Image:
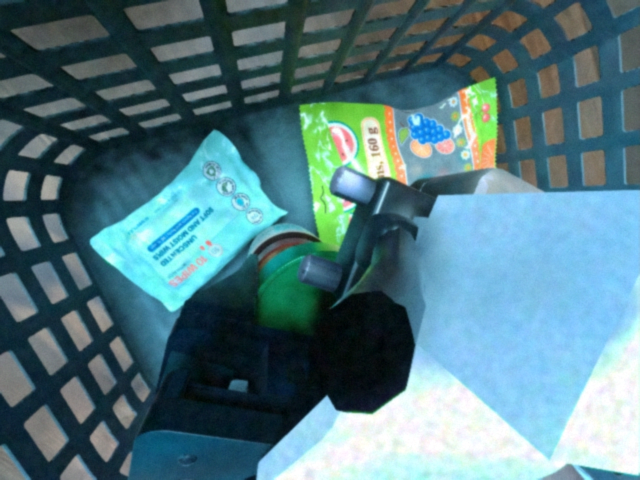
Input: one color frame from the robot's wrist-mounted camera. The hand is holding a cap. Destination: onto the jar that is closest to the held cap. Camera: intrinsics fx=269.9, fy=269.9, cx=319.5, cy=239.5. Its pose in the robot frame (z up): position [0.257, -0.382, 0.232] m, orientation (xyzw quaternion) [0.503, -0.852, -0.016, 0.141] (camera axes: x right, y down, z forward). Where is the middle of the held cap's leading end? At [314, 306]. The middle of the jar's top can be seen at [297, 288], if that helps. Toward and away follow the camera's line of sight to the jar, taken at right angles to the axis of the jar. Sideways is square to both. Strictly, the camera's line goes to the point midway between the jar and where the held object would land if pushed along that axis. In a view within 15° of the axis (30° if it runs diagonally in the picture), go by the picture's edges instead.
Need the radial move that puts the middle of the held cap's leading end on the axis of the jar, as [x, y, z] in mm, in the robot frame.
[-0.2, 4.4, 0.0]

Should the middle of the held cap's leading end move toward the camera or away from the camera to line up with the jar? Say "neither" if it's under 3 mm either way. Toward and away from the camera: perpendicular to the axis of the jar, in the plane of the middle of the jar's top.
neither

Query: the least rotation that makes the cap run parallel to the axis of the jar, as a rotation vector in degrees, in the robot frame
[0, 0, 0]

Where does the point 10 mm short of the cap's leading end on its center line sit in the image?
[318, 315]

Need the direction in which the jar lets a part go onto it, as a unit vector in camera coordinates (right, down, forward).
[-0.22, -0.17, 0.96]

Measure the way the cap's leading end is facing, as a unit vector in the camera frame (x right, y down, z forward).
[-0.23, -0.16, 0.96]

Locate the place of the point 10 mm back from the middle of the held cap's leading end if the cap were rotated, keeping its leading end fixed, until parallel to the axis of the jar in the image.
[318, 315]

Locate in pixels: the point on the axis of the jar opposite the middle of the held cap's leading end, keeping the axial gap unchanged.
[307, 311]

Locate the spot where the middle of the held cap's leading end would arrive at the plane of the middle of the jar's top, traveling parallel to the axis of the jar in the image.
[303, 284]

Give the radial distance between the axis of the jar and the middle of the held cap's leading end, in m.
0.004 m
